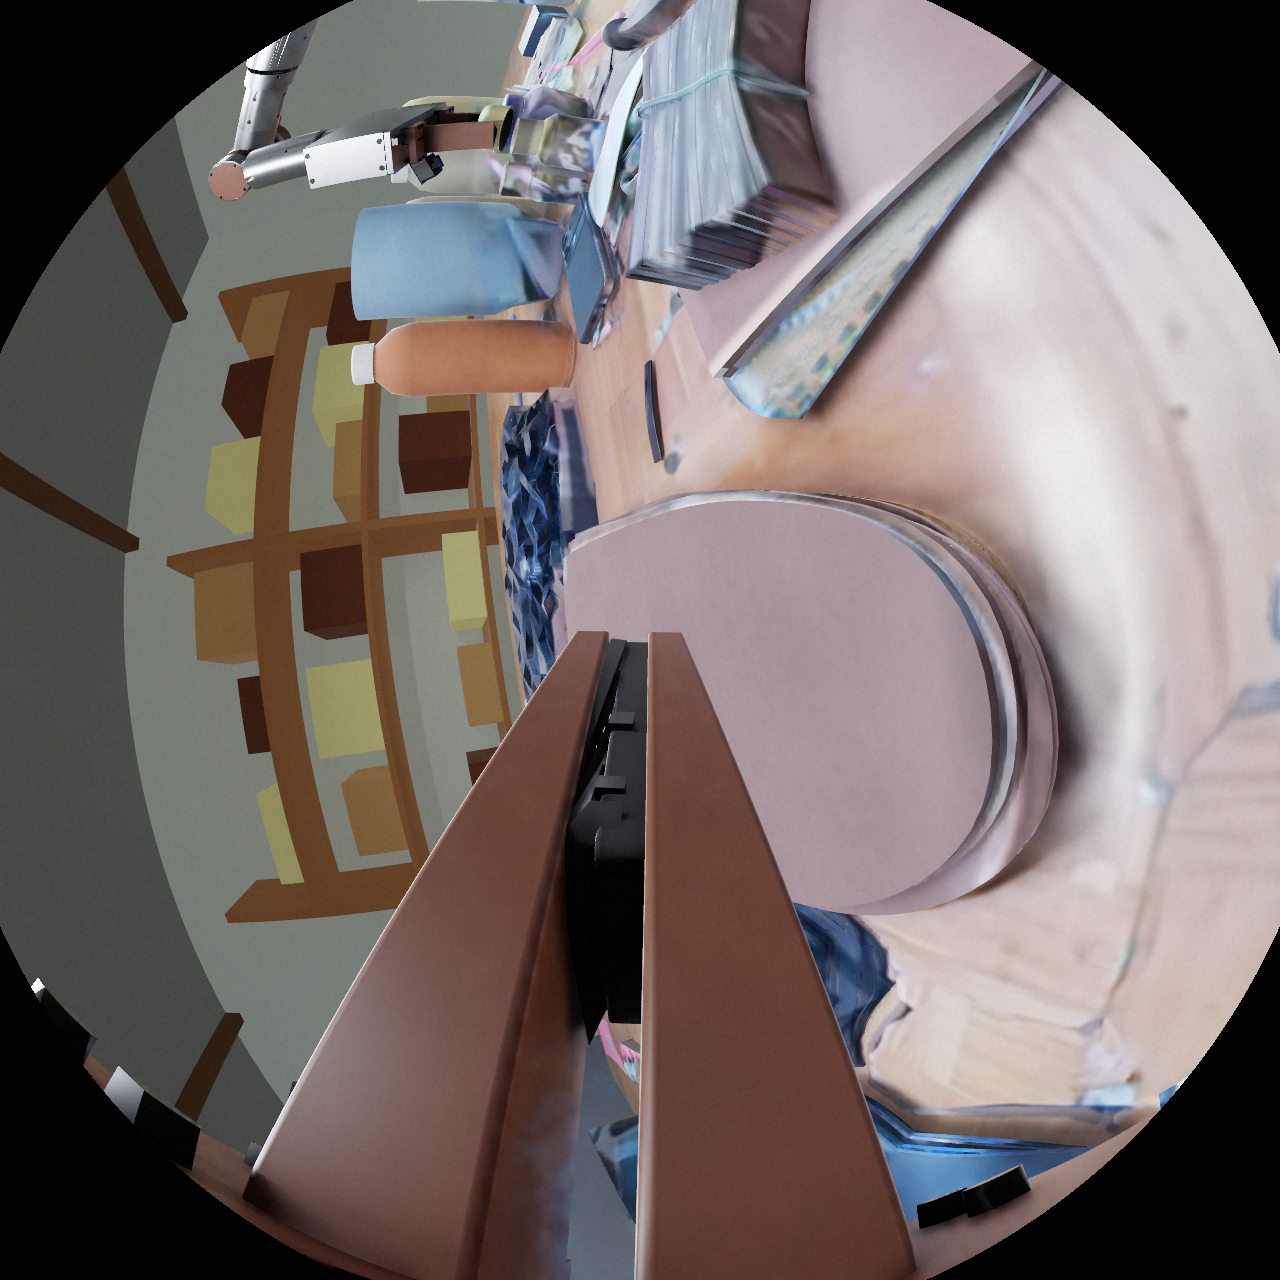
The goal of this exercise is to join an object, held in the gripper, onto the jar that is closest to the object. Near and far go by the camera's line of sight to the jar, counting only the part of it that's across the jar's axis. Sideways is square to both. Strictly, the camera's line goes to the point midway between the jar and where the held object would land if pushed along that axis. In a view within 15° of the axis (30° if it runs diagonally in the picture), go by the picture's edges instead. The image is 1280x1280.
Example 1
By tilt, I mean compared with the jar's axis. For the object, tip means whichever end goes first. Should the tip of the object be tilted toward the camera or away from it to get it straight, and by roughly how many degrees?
Away from the camera, 15°
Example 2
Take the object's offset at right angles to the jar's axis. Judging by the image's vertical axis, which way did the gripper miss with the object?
Up
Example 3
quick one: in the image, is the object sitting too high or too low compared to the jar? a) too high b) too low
a
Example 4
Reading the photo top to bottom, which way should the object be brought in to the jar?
Toward the bottom
